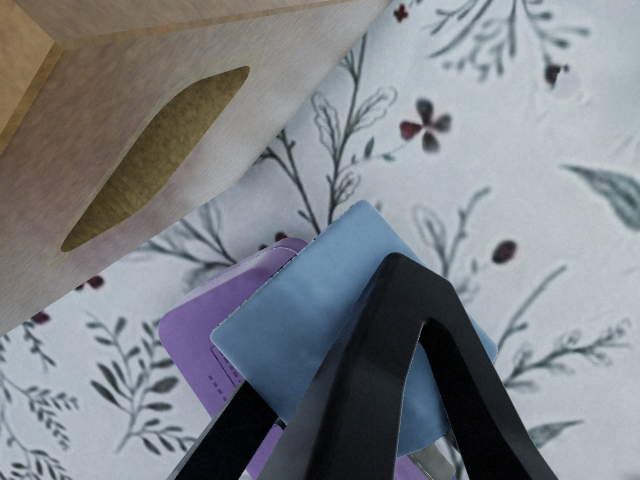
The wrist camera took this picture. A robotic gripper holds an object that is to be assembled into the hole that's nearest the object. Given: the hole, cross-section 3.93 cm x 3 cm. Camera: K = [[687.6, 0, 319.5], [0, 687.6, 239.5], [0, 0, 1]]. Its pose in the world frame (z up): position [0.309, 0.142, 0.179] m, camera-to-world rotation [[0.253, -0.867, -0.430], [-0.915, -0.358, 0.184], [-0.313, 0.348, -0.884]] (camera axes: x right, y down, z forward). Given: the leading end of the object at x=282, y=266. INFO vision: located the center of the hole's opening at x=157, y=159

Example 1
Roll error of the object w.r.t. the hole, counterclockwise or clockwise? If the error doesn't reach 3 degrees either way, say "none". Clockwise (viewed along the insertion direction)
counterclockwise
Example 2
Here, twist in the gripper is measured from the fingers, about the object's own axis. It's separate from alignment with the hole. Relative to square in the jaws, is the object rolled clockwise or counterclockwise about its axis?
counterclockwise
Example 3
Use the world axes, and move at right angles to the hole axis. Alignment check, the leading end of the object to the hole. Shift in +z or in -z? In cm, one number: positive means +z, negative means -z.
+1.73
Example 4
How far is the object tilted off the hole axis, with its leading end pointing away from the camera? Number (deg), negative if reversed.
+0.8
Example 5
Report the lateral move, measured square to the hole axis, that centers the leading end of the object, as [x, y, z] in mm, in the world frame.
[7.7, -3.8, 17.3]
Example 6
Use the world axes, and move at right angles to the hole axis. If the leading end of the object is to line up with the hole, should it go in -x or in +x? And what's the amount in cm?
0.77 cm +x
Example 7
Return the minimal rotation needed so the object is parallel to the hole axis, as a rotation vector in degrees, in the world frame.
[2, -1, 3]
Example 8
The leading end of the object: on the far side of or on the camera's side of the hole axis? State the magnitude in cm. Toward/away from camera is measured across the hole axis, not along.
1.92 cm to the far side
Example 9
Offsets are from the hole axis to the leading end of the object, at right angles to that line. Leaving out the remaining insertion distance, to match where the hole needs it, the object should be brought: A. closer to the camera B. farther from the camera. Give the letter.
A
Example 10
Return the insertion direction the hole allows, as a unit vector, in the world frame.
[0.44, 0.90, 0.00]
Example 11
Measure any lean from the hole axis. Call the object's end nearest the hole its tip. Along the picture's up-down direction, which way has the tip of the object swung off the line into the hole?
Upward
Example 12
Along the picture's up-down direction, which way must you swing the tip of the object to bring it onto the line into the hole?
Downward
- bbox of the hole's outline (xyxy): [45, 60, 262, 265]
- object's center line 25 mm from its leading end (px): x=367, y=361
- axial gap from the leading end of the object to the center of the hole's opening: 2.74 cm
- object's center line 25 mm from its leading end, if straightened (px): x=373, y=355
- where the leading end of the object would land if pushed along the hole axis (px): x=181, y=167
